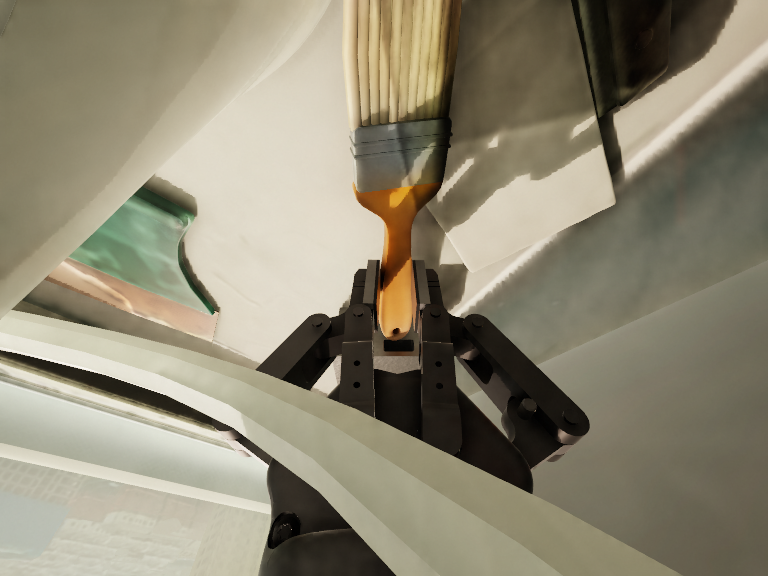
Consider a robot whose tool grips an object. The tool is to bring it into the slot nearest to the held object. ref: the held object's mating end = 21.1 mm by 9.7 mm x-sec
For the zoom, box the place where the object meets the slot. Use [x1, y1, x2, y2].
[320, 240, 460, 380]
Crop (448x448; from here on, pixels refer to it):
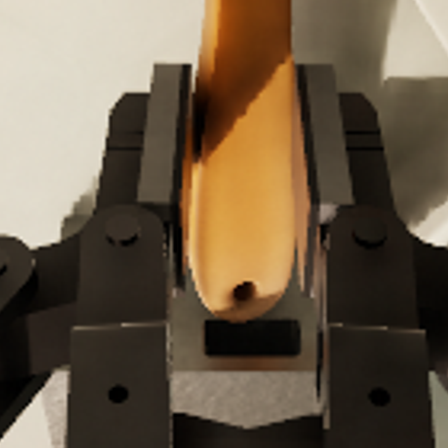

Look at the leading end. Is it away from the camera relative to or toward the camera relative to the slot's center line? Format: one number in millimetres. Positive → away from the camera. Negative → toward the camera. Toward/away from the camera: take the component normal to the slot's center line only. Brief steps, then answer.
Leading end at (241, 307), slot at (251, 337)
Gap along the axis ≈ 1.1 mm
Pushed straight in, it lands at (241, 311)
Its miss has a component of 26.4 px away from the camera
Scale that way ≈ 3.52 px/mm
Offset = 26.4 / 3.52 = 7.5 mm
=> +7.5

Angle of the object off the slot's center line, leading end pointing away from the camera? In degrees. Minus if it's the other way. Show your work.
If it were straight, the object would be seen about 40° from end-on
It's seen about 37° from end-on
Its tail end leans 40 - 37 = 3° toward the camera, so its leading end points away from the camera
=> +3

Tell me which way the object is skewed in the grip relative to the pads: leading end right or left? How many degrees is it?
0°

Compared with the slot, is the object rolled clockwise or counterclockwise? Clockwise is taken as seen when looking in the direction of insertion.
Counterclockwise

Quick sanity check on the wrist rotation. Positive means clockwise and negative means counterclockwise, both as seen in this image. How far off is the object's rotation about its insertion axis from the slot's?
-14°

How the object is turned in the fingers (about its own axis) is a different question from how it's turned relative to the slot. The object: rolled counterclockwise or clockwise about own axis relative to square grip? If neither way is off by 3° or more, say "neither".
Counterclockwise
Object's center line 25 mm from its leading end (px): (241, 234)
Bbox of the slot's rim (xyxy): [201, 318, 302, 357]
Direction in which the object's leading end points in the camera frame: [0.02, 0.72, 0.69]
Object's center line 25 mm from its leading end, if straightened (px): (241, 230)
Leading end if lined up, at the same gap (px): (251, 334)
